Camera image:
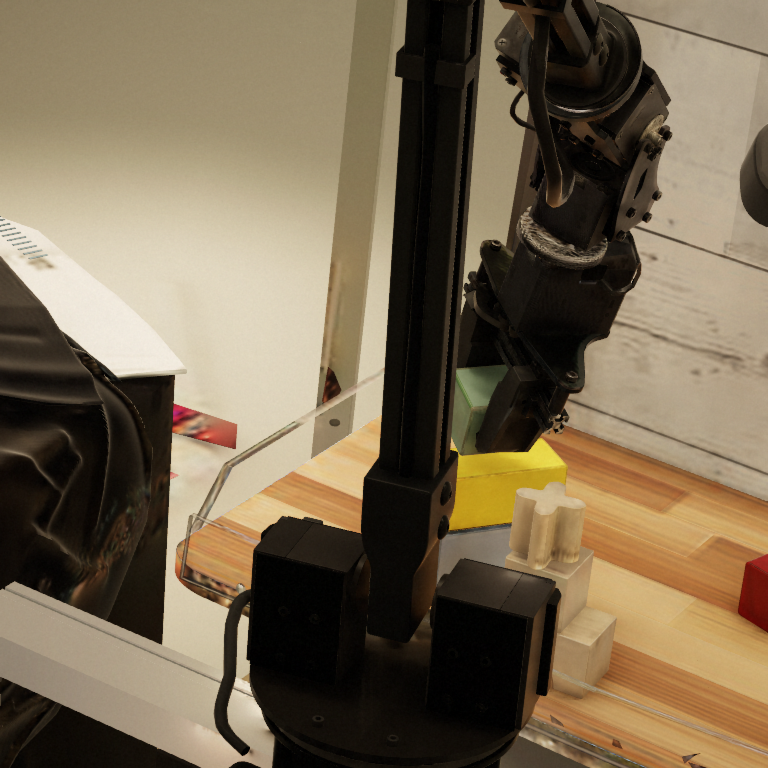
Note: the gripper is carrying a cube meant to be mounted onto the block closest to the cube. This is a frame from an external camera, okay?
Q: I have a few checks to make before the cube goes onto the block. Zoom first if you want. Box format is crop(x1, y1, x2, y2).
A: crop(370, 340, 680, 650)
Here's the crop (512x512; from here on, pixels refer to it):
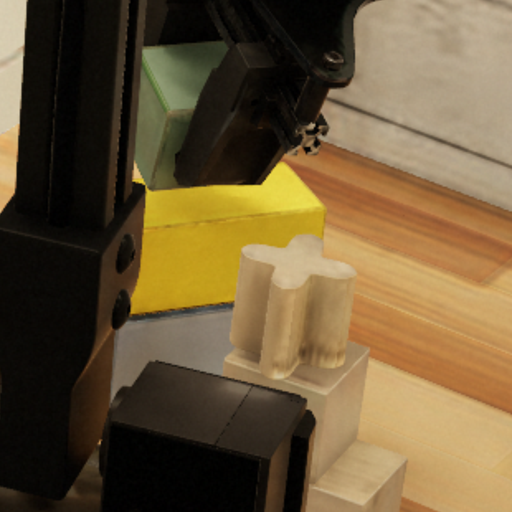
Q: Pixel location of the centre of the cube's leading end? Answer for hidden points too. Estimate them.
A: [180, 154]
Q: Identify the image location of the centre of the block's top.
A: [211, 194]
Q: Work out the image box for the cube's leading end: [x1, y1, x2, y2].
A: [114, 114, 246, 195]
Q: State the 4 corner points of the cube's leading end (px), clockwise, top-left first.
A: [114, 123], [211, 114], [246, 185], [148, 195]
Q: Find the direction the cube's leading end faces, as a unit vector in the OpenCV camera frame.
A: [-0.17, 0.74, 0.64]
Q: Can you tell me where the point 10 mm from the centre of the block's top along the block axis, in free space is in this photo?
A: [215, 163]
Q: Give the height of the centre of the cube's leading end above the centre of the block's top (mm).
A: 21.3 mm
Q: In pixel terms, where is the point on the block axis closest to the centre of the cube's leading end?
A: [219, 128]
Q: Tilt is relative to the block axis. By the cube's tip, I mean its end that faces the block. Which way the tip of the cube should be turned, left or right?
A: It should be turned to the right.
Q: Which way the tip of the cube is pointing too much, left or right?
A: It points too much to the left.
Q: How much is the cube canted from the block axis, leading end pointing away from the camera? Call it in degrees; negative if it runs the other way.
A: 13
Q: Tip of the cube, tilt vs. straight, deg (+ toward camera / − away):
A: -13°
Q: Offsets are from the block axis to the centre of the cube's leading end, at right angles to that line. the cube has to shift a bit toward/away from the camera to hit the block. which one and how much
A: away, 18.4 mm
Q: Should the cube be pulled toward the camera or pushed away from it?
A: pushed
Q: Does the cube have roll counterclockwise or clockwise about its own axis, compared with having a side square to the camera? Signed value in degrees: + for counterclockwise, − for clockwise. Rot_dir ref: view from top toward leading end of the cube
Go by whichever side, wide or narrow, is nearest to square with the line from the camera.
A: 30
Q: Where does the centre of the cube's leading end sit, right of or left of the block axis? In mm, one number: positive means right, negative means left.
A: -9.9
